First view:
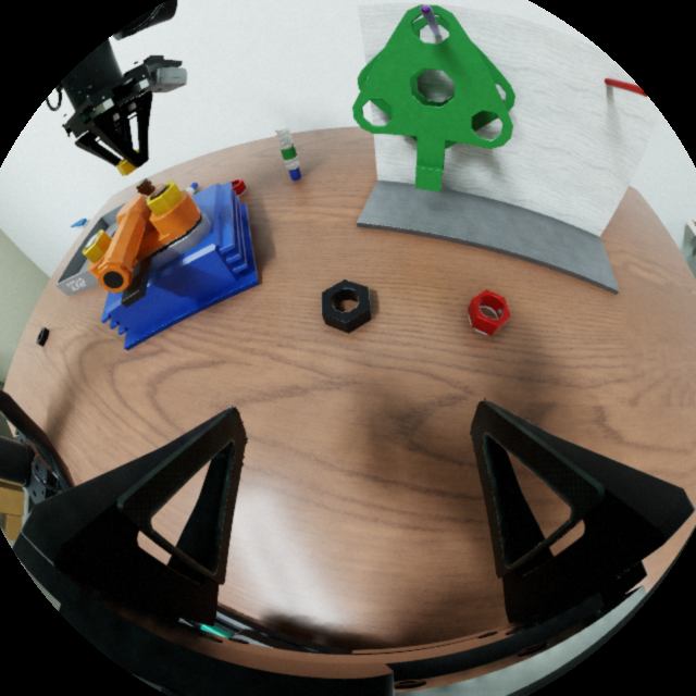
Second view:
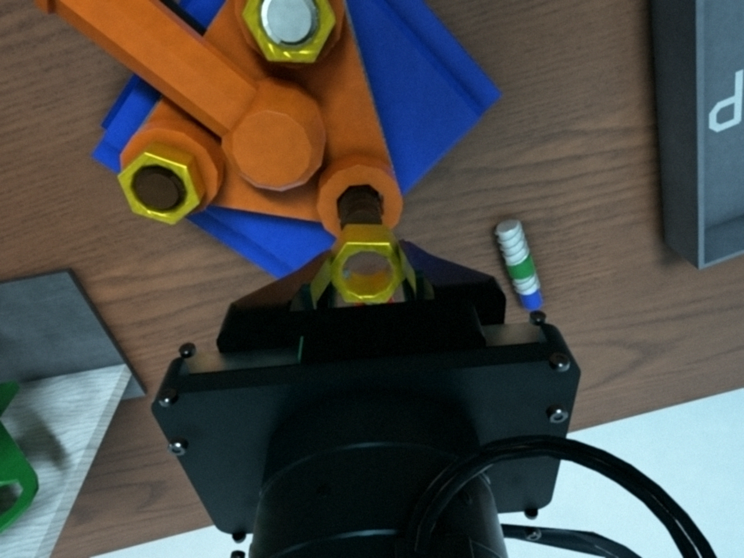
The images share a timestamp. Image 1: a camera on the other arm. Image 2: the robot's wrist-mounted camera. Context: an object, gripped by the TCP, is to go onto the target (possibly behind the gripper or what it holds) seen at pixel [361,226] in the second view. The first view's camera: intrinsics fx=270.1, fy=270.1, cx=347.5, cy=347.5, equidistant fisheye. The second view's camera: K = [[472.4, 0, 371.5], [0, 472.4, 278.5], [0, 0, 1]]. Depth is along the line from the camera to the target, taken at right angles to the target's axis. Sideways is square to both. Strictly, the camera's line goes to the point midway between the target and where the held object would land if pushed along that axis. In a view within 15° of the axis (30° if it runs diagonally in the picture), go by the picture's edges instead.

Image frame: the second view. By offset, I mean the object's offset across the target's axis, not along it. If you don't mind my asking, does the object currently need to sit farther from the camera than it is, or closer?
closer

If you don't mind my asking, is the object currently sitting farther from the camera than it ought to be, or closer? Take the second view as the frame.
farther
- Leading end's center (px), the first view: (134, 167)
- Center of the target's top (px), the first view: (141, 182)
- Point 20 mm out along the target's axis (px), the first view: (132, 169)
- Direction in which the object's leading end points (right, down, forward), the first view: [0.07, 0.41, 0.91]
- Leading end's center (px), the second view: (366, 254)
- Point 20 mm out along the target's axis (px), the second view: (365, 247)
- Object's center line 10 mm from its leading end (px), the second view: (366, 266)
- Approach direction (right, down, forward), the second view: [-0.09, -0.56, 0.82]
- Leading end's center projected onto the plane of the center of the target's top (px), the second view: (362, 232)
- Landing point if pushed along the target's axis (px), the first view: (143, 180)

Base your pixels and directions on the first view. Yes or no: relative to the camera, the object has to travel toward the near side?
Yes

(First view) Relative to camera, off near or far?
Far
